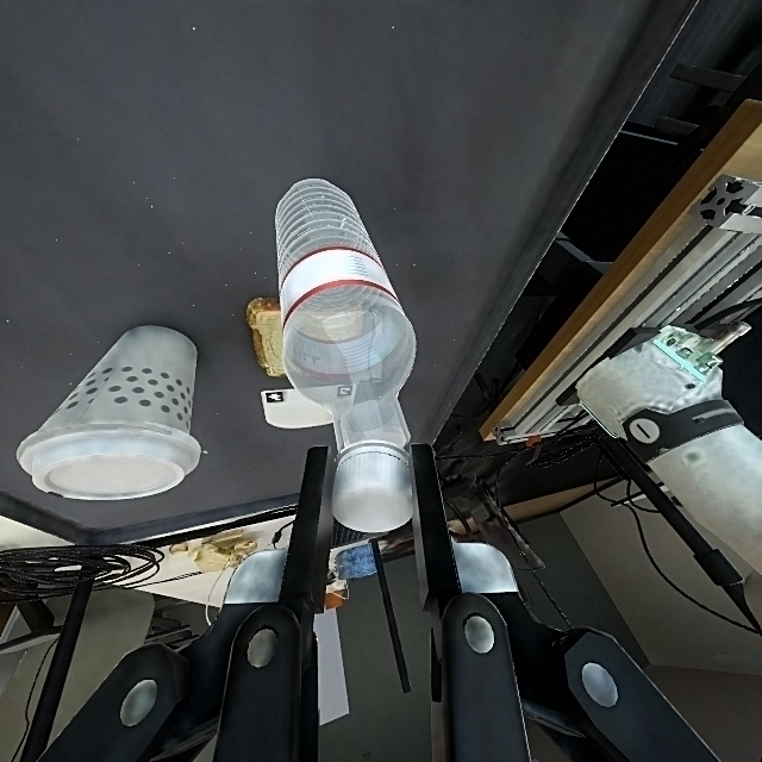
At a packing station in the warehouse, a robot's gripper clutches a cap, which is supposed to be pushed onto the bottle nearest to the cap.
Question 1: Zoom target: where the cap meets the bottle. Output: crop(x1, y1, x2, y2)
crop(300, 400, 440, 540)
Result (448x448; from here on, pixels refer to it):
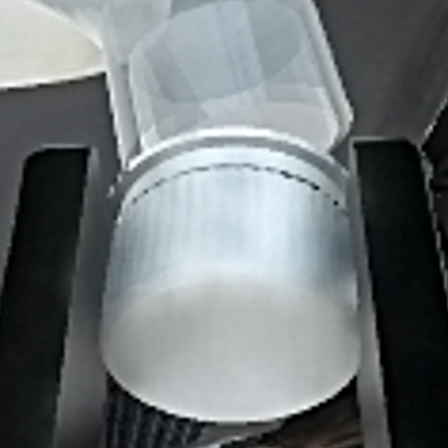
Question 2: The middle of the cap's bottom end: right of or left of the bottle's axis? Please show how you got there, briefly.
Leading end at (235, 213), bottle at (245, 154)
Gap along the axis ≈ 6.5 mm
Pushed straight on, it lands at (221, 159)
Its miss has a component of 24.7 px left
Scale that way ≈ 8.95 px/mm
Offset = 24.7 / 8.95 = 2.8 mm
=> Left
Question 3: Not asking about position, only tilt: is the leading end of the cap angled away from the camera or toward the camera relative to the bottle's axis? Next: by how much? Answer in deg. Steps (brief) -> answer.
If it were straight, the cap would be seen about 69° from end-on
It's seen about 51° from end-on
Its rear end leans 69 - 51 = 18° toward the camera, so its leading end points away from the camera
=> 18 degrees away
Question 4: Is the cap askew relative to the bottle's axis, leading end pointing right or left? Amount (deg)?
12 degrees right
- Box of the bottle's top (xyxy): [148, 101, 339, 200]
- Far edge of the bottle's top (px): (254, 192)
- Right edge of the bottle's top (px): (340, 127)
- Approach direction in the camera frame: [-0.26, -0.76, 0.60]
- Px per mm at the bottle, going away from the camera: 3.8
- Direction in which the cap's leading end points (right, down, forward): [-0.01, -0.57, 0.82]
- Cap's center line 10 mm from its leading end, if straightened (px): (259, 306)
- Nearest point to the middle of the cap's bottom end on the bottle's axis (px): (260, 207)
